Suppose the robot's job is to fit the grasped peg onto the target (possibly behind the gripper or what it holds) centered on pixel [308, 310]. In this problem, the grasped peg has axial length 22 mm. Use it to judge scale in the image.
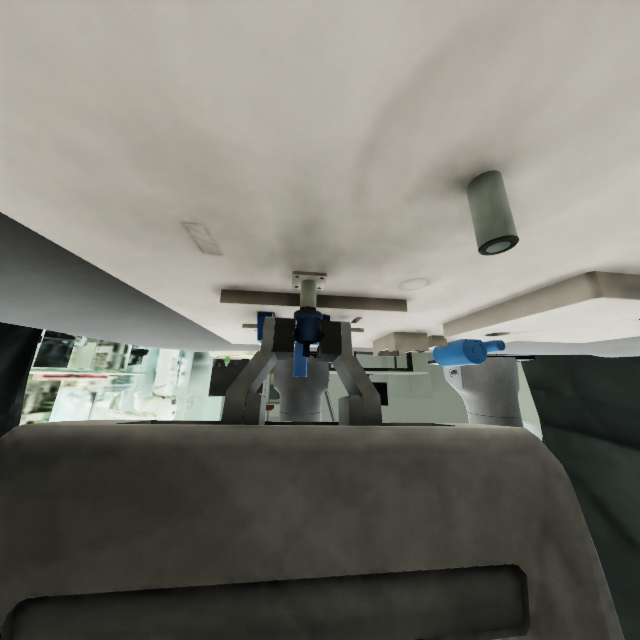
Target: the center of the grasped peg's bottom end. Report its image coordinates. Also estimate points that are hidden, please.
[308, 313]
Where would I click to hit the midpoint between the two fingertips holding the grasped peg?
[307, 321]
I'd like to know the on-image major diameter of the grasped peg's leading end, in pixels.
29
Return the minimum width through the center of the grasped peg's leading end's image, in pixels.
8
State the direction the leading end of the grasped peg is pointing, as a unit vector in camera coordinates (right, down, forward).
[0.04, -0.97, 0.23]
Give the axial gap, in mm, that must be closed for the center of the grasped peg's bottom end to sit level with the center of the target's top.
1.5 mm
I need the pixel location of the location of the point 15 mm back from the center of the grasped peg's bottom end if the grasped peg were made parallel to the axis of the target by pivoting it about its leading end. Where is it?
[307, 342]
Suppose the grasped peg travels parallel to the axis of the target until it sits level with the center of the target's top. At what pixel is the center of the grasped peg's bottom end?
[308, 310]
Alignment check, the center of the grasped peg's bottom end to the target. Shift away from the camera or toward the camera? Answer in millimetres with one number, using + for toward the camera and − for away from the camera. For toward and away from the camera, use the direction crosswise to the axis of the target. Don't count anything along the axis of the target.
0.6
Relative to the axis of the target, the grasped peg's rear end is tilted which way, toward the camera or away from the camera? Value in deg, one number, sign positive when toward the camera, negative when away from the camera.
-2
